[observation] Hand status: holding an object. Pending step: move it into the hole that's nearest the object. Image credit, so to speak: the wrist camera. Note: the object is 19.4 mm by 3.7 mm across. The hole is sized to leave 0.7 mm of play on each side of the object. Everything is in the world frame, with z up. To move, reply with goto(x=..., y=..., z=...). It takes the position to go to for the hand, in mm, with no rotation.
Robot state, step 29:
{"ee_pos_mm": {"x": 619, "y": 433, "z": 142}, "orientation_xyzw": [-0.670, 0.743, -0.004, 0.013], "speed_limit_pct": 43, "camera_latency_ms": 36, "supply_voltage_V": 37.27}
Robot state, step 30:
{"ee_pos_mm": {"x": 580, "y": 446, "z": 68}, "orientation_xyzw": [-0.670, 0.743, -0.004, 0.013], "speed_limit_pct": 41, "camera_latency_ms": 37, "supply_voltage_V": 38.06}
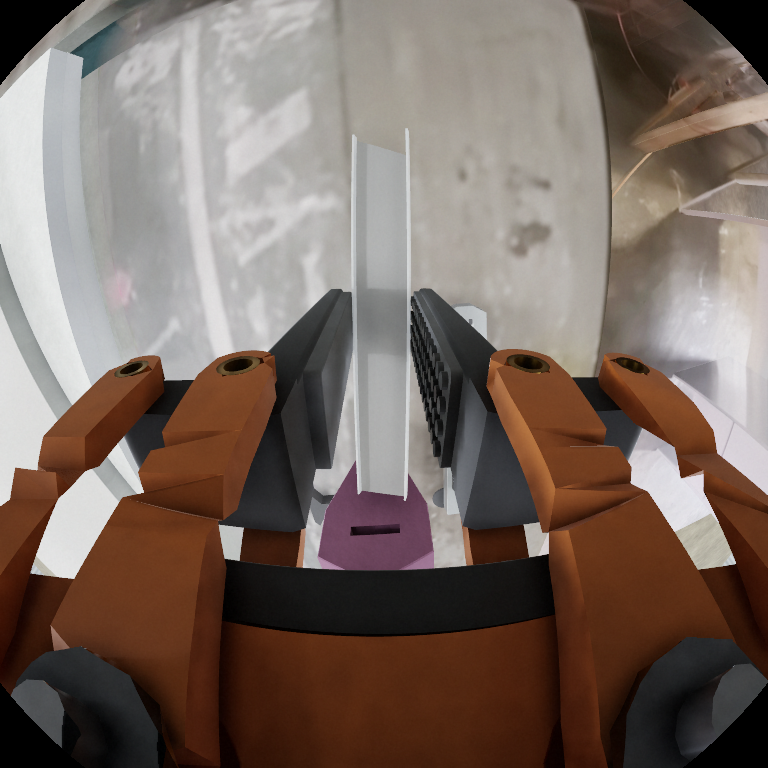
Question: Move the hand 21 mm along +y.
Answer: goto(x=580, y=467, z=68)
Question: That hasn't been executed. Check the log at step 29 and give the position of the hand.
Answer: {"x": 619, "y": 433, "z": 142}
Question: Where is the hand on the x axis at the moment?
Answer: 580
